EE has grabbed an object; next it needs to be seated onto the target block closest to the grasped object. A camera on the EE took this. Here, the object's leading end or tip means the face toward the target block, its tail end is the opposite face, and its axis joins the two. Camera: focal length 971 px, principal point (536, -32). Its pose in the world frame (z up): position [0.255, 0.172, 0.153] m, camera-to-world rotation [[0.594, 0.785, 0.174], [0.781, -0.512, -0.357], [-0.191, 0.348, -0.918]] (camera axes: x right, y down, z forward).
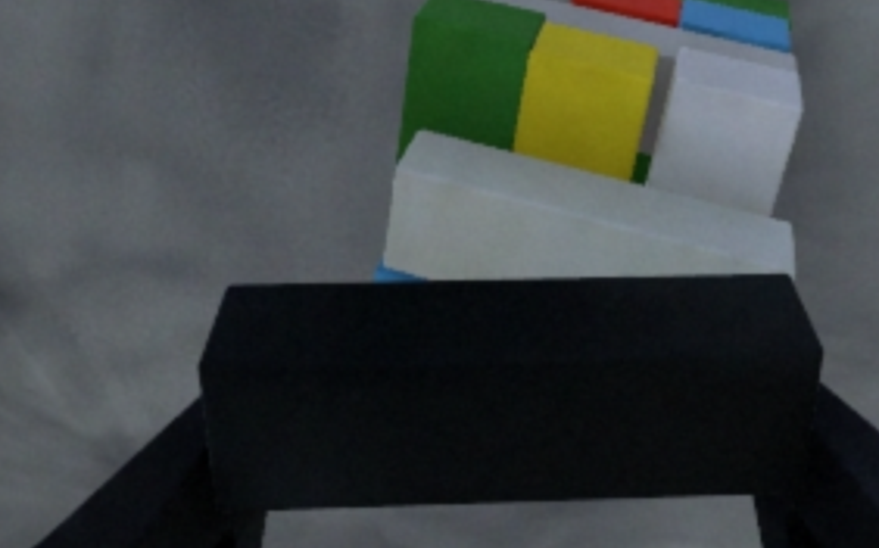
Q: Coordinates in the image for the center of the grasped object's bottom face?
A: (512, 347)
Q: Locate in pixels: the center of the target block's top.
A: (581, 117)
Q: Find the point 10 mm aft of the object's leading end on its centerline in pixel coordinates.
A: (515, 433)
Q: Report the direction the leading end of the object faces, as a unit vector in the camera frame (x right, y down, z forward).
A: [-0.05, -0.36, 0.93]
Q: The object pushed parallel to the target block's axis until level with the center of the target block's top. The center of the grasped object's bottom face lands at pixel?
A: (577, 131)
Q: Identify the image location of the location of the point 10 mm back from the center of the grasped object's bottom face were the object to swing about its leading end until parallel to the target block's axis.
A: (486, 430)
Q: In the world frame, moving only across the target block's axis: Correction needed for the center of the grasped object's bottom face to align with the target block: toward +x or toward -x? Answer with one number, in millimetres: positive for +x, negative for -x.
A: -1.5
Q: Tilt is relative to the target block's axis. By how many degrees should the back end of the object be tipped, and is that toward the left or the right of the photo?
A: 14°, toward the left.
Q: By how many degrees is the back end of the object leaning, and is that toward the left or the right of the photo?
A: 14°, toward the right.
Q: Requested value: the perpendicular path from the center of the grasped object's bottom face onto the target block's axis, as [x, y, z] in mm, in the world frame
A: [-1.5, 1.7, 0.0]
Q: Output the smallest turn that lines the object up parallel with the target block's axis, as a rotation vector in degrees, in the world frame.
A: [11, -9, 0]
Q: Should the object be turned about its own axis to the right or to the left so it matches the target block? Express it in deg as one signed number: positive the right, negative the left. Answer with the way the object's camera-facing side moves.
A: 8
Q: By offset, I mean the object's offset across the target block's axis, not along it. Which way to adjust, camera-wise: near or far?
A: Near.
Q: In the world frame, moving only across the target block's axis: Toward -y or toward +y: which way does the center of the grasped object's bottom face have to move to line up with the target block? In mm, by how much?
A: 1.7 mm +y
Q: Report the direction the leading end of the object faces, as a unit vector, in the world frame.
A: [-0.15, -0.19, -0.97]
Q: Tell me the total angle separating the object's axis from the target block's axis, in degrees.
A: 14
